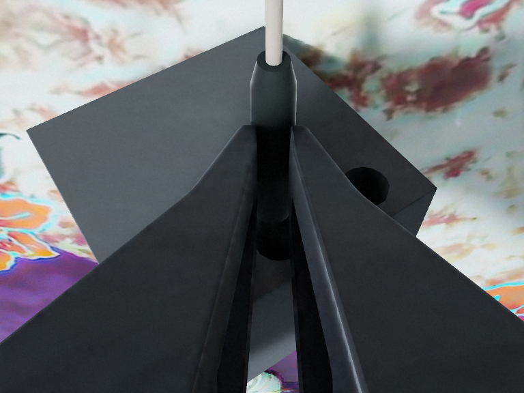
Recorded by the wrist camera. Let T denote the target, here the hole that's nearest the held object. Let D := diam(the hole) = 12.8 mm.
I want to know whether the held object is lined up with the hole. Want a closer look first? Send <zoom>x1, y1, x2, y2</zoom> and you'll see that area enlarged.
<zoom>180, 100, 370, 290</zoom>
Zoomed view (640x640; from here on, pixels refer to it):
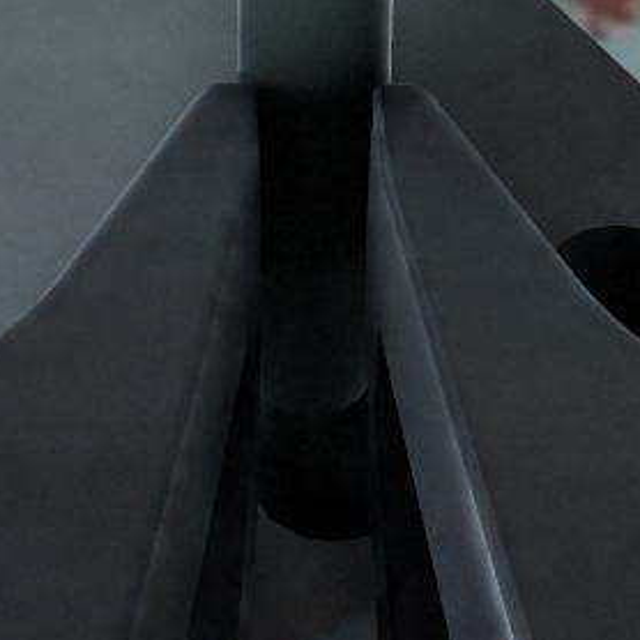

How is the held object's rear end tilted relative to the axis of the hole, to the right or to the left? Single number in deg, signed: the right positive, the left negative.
0

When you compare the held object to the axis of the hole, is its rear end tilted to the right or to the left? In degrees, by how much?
0 deg

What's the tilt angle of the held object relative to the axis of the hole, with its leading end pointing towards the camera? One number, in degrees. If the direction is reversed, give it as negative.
-1

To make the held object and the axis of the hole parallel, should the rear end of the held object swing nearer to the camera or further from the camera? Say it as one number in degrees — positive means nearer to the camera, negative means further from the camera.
-1

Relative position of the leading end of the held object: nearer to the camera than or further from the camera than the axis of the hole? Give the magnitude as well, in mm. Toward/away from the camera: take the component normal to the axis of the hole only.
6 mm further

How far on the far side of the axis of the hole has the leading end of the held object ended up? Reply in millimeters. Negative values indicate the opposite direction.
6
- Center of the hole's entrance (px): [333, 463]
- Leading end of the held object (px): [311, 375]
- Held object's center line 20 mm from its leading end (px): [312, 210]
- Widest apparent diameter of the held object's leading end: 117 px
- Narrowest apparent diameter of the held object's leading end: 98 px
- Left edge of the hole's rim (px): [244, 462]
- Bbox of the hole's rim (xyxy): [244, 388, 422, 542]
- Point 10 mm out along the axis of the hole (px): [334, 389]
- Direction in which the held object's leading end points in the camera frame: [0.01, 0.56, 0.83]
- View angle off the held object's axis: 32 deg
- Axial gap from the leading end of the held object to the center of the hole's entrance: 2 mm
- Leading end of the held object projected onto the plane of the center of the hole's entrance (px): [311, 391]
